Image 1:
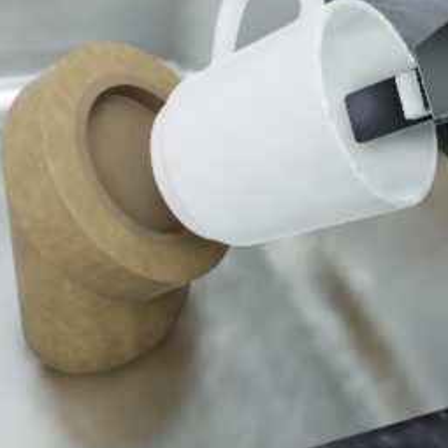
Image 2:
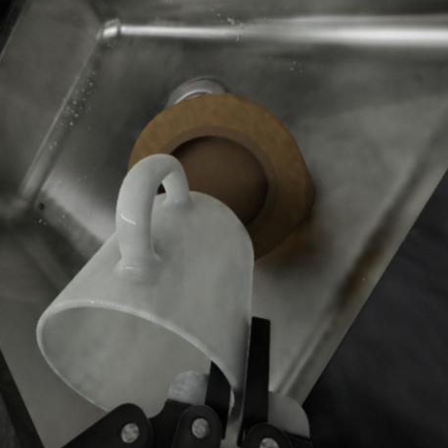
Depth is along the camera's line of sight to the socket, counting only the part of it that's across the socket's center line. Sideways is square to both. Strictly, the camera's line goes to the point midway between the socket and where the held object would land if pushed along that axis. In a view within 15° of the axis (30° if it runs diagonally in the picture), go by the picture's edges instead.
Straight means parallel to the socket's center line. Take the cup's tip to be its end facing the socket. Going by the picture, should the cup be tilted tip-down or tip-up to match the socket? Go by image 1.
tip-down
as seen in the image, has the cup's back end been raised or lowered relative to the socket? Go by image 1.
it's been lowered.
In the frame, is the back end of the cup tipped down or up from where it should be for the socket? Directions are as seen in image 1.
down
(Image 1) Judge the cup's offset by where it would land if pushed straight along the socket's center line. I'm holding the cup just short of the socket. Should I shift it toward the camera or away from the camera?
I should shift it away from the camera.
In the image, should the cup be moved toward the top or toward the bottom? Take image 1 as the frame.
Top
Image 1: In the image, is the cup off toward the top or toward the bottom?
Bottom
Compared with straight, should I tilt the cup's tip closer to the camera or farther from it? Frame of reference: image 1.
Closer to the camera.
